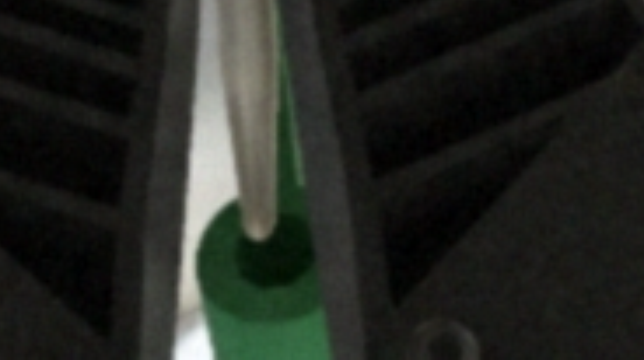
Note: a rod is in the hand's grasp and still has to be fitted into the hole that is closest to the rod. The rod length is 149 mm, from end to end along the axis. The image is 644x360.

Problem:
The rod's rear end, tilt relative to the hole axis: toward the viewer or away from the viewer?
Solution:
Toward
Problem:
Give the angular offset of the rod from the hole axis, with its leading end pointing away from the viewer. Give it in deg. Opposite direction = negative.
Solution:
15
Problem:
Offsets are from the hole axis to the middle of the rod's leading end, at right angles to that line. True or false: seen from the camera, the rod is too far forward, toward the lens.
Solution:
True
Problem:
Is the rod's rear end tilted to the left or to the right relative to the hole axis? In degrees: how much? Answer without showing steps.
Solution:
Right, 3 degrees
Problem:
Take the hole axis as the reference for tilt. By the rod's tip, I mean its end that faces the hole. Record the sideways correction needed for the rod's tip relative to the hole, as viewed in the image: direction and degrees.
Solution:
Right, 3°
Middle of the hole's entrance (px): (276, 249)
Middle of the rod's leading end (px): (258, 224)
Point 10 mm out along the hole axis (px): (266, 194)
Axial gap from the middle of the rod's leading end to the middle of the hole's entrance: 9.2 mm
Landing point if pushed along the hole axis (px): (268, 275)
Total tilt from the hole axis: 15 degrees
